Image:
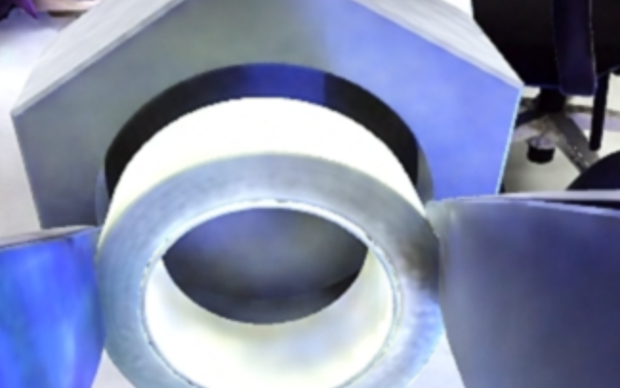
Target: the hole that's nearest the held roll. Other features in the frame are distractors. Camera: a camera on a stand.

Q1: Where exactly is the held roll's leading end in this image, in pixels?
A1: (262, 242)

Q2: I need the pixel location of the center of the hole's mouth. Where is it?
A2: (263, 222)

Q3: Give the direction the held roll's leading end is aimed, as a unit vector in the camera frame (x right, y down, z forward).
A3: [0.04, -0.56, 0.83]

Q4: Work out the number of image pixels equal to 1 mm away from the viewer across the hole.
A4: 5.4

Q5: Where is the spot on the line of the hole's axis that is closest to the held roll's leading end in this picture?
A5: (264, 238)

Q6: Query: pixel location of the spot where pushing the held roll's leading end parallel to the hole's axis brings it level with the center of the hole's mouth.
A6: (261, 226)

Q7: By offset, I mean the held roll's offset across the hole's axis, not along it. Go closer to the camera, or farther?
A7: Closer.

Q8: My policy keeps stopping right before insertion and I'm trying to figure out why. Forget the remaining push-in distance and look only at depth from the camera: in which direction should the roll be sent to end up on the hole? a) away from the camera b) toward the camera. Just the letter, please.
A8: b

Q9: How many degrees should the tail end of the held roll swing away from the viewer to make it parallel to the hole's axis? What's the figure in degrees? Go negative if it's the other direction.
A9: +5

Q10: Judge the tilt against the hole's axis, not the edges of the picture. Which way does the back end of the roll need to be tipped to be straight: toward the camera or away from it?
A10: The back end needs to be tipped away from the camera.
